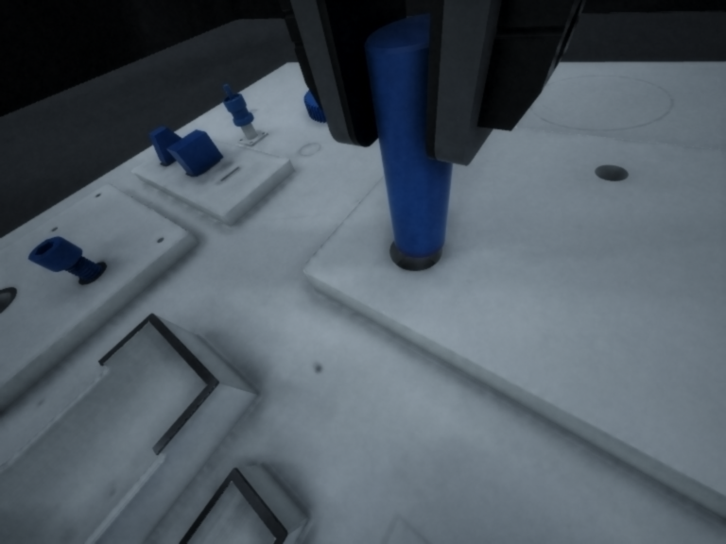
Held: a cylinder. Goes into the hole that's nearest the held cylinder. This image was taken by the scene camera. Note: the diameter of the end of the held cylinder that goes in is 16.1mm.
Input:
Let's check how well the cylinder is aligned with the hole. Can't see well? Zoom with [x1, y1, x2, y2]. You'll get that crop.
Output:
[170, 0, 540, 370]
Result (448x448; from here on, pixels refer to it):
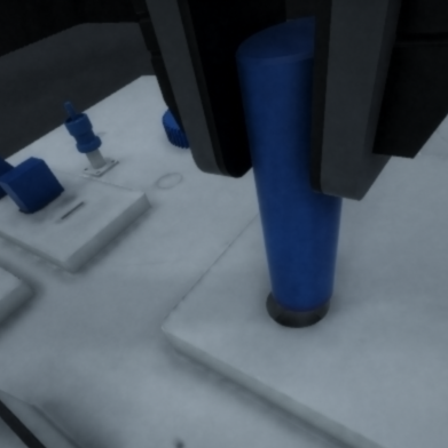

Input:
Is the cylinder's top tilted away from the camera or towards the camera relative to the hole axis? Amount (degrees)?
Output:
1° towards

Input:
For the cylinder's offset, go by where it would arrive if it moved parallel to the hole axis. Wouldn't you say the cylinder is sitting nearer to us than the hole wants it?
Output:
No

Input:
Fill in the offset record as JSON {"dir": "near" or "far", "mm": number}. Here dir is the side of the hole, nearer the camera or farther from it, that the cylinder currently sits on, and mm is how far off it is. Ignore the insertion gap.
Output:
{"dir": "far", "mm": 1.9}

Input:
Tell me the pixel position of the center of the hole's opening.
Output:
(297, 302)

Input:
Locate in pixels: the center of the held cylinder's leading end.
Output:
(301, 289)

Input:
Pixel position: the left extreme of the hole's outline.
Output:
(266, 302)

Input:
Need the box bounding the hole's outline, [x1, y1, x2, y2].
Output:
[266, 279, 329, 327]

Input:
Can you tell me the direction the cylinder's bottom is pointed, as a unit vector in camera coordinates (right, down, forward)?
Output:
[0.19, 0.55, 0.81]

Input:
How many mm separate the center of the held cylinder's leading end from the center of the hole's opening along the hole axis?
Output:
3.0 mm

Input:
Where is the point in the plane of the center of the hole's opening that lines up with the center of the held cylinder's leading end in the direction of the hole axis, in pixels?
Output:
(301, 296)

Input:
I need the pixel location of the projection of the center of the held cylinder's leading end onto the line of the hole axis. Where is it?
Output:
(297, 294)
